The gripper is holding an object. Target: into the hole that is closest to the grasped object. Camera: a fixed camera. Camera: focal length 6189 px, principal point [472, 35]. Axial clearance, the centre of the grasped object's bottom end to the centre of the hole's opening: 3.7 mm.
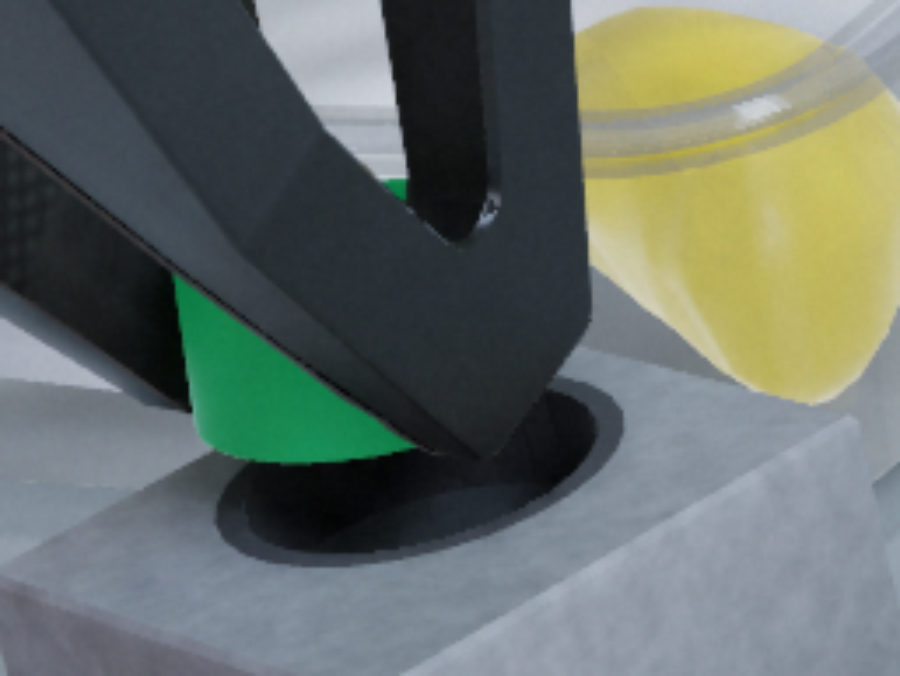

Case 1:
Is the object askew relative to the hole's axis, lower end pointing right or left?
Left

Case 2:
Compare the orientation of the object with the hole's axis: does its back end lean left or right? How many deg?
Right, 6°

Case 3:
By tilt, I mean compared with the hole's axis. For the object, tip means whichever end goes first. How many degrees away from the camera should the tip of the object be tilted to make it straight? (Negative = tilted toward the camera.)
4°

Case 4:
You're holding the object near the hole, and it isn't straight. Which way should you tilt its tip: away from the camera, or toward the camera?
away

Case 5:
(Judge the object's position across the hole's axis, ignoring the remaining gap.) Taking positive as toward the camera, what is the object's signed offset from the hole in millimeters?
-4 mm

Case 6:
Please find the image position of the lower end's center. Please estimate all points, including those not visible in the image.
[359, 406]

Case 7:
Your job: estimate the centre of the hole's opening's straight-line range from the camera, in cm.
39.8 cm

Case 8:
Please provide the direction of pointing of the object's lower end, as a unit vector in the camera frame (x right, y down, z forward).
[0.12, 0.96, 0.27]

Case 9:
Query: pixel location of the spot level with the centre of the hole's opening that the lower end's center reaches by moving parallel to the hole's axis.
[372, 456]
